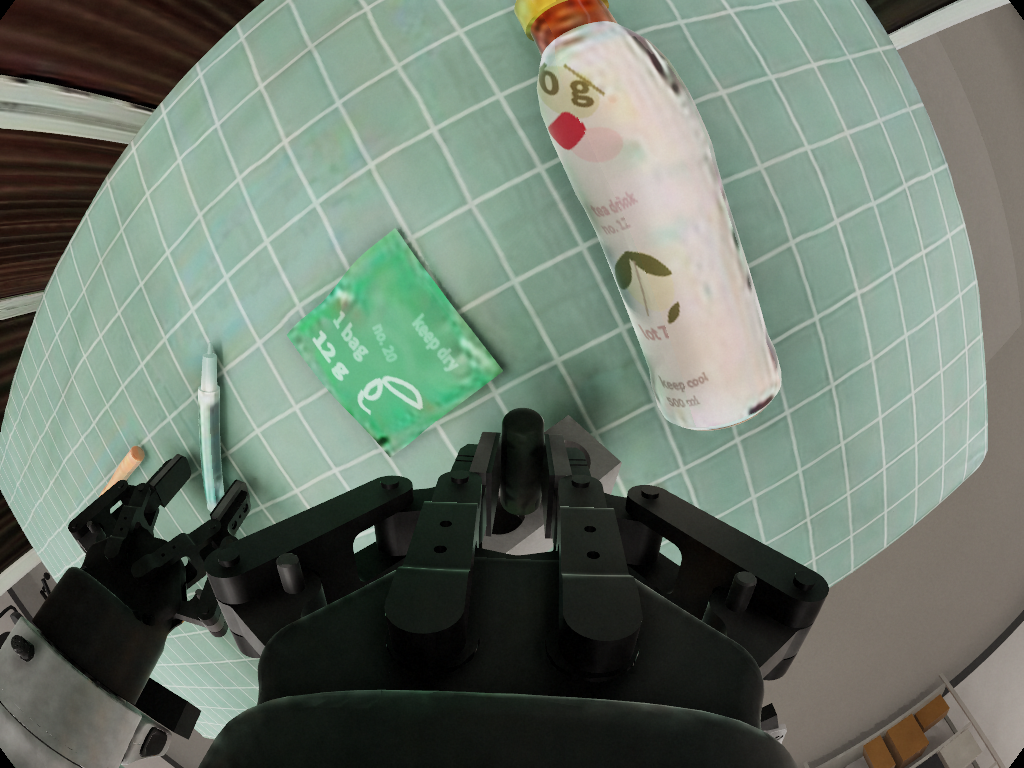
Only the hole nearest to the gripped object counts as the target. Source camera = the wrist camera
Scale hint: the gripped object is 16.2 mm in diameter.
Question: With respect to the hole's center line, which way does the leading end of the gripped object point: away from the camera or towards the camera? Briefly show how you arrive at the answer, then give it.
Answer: Leading end at (520, 499)
30 mm back along its center line: (522, 445)
If it were straight, that would be at (519, 459)
The difference has a component of 14.9 px away from the camera
At about 2.45 px/mm, that's 14.9 / 2.45 = 6.1 mm
Its back end leans asin(6.1 / 30) = 12° that way, so its leading end points towards the camera
Answer: Towards
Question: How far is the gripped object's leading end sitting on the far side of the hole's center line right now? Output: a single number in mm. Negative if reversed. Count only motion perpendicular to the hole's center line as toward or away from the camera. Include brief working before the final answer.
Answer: Leading end at (520, 499), hole at (499, 509)
Gap along the axis ≈ 6.0 mm
Pushed straight in, it lands at (520, 505)
Its miss has a component of 2.5 px away from the camera
Scale that way ≈ 2.19 px/mm
Offset = 2.5 / 2.19 = 1.1 mm
Answer: 1.1
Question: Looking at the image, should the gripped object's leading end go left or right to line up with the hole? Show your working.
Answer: Leading end at (520, 499), hole at (499, 509)
Gap along the axis ≈ 6.0 mm
Pushed straight in, it lands at (520, 505)
Its miss has a component of 21.9 px right
Scale that way ≈ 2.46 px/mm
Offset = 21.9 / 2.46 = 8.9 mm
Answer: Left
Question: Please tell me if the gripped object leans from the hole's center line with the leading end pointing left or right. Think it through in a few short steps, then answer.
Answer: Leading end at (520, 499)
30 mm back along its center line: (522, 445)
If it were straight, that would be at (519, 459)
The difference has a component of 4.1 px right
At about 2.91 px/mm, that's 4.1 / 2.91 = 1.4 mm
Its back end leans asin(1.4 / 30) = 3° that way, so its leading end points left
Answer: Left
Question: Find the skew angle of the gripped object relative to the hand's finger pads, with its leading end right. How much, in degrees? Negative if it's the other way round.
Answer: 0
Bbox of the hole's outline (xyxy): [472, 486, 526, 534]
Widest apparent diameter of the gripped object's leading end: 41 px
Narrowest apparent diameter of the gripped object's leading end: 32 px
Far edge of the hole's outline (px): (497, 486)
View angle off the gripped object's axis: 38°
